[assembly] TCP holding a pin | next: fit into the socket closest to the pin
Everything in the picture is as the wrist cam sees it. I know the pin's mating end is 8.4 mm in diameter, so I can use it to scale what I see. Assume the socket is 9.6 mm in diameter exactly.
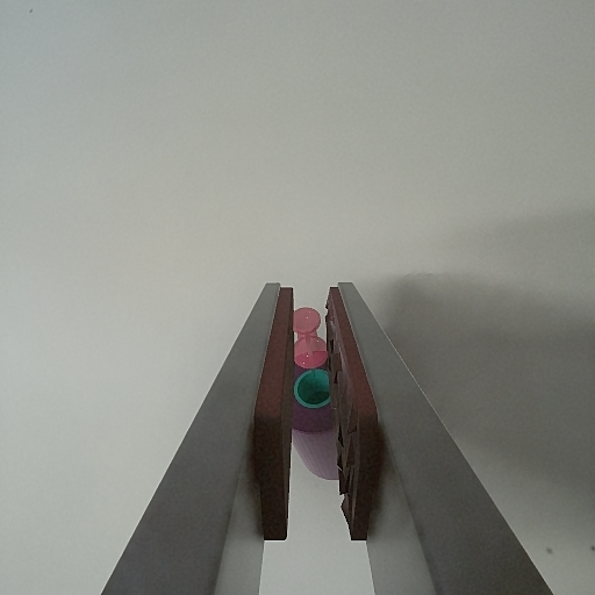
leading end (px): [314, 376]
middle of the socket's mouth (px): [314, 387]
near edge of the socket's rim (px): [320, 403]
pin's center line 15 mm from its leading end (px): [308, 342]
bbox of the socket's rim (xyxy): [297, 372, 332, 404]
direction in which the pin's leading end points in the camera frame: [0.13, 0.72, 0.69]
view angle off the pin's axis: 32°
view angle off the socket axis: 31°
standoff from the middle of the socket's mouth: 1.2 mm
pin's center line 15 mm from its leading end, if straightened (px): [303, 342]
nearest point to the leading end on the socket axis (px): [314, 385]
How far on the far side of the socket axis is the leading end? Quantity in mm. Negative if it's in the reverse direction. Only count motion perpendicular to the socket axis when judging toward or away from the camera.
2.4
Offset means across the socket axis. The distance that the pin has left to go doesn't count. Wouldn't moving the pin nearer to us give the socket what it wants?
Yes
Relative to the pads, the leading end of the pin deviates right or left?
right
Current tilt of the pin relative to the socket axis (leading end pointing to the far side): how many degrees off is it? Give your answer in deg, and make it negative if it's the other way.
1
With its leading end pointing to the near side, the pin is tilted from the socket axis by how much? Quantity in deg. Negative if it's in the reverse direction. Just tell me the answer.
-1
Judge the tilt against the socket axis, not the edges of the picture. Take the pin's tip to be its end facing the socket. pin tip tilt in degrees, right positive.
-5
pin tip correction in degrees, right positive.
5
